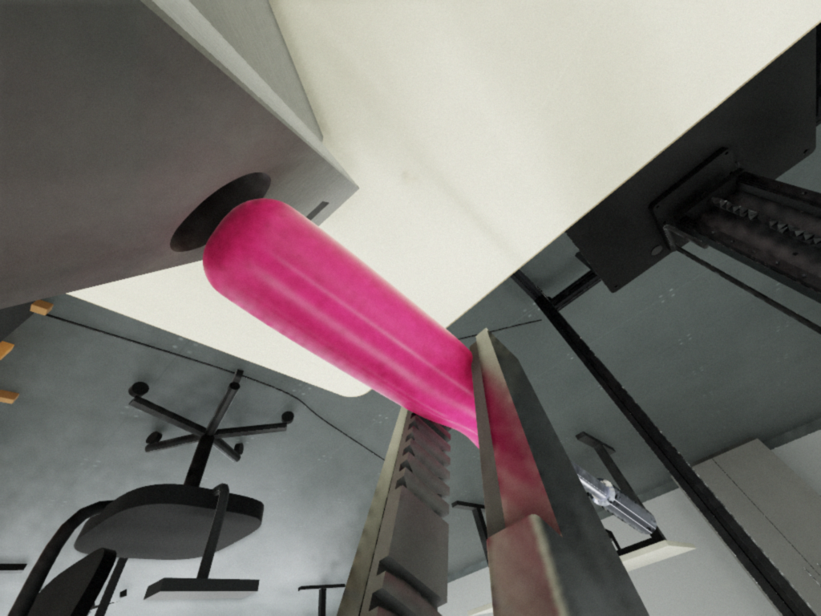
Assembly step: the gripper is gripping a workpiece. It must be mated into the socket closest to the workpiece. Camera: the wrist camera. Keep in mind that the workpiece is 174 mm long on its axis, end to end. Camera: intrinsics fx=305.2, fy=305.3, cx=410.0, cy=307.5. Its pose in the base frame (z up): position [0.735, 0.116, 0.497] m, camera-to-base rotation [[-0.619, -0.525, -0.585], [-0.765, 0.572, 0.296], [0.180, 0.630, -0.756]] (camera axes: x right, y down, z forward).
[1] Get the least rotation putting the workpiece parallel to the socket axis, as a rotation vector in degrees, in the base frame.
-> [-3, 9, -7]

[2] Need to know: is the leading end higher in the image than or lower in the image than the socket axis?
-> Lower

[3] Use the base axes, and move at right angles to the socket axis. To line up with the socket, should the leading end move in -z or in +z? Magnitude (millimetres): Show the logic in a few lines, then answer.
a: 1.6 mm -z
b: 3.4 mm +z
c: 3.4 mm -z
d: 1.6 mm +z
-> Move down in the image ≈ -1.9 mm, along [0.19, 0.86, 0.48]
Move away from the camera ≈ 3.1 mm, along [-0.32, 0.52, -0.80]
z: -1.9 × 0.48 + 3.1 × -0.8 = -3.4 mm
=> c

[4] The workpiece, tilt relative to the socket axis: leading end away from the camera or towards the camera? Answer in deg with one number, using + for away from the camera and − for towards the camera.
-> -4

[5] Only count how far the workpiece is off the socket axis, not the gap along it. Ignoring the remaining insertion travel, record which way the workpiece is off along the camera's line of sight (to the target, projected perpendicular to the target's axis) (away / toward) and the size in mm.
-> Toward, 3.1 mm

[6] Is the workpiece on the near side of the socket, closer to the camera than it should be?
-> Yes

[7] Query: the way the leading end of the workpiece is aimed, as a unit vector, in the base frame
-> [0.97, 0.12, -0.21]

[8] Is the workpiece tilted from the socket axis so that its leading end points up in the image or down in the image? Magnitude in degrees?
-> 11 degrees down

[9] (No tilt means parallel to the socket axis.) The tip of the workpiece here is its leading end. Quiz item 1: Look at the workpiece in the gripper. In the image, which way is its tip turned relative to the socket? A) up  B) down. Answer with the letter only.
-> B
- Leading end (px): [220, 223]
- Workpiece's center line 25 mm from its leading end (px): [332, 302]
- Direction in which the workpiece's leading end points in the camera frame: [-0.73, -0.57, -0.37]
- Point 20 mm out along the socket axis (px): [300, 289]
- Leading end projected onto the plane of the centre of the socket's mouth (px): [212, 215]
